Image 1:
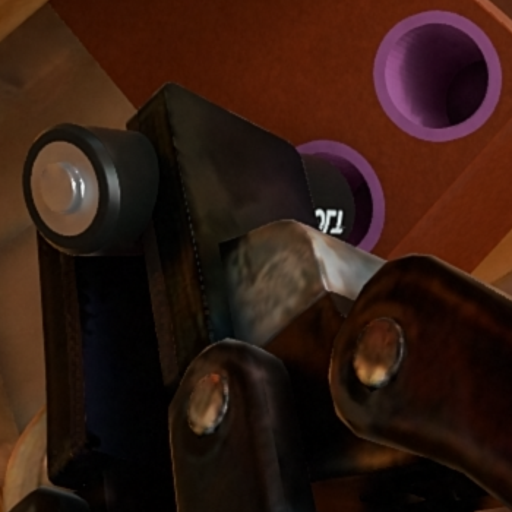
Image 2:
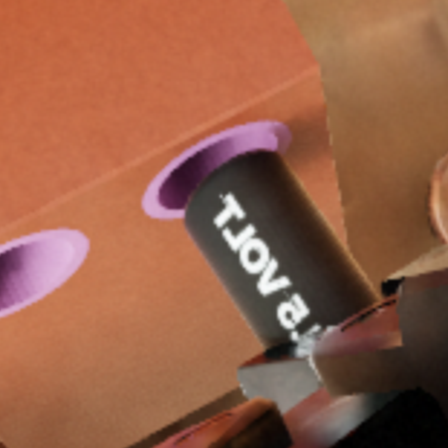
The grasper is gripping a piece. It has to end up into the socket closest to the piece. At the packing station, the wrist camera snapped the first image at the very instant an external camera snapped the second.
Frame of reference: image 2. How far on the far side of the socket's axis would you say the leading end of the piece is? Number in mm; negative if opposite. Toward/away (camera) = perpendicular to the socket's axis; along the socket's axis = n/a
0

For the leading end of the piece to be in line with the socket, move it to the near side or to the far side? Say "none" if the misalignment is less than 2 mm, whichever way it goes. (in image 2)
none

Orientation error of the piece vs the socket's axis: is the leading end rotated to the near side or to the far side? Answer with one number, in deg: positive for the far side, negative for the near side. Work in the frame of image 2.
+1.7
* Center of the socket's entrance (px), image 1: (324, 203)
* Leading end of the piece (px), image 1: (316, 203)
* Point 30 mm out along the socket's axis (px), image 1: (198, 170)
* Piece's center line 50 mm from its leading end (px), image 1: (49, 192)
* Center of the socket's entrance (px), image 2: (217, 170)
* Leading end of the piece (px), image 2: (228, 184)
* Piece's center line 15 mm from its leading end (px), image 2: (309, 298)
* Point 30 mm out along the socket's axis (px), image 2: (354, 424)
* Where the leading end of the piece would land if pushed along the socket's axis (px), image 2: (220, 169)
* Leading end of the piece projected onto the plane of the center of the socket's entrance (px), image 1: (323, 205)

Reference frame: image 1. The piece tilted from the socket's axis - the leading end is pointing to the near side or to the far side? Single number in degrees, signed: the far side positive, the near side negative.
-1.3

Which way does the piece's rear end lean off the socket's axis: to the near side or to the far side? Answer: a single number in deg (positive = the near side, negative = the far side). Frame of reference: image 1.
-1.3

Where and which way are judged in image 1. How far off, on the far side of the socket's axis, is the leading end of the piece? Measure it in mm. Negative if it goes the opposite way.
0

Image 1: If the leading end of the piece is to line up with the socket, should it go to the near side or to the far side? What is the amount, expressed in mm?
0 mm

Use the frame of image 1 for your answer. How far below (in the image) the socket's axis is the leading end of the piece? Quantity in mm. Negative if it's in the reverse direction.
0

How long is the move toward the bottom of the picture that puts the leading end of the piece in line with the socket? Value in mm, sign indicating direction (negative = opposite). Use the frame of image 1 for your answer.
0
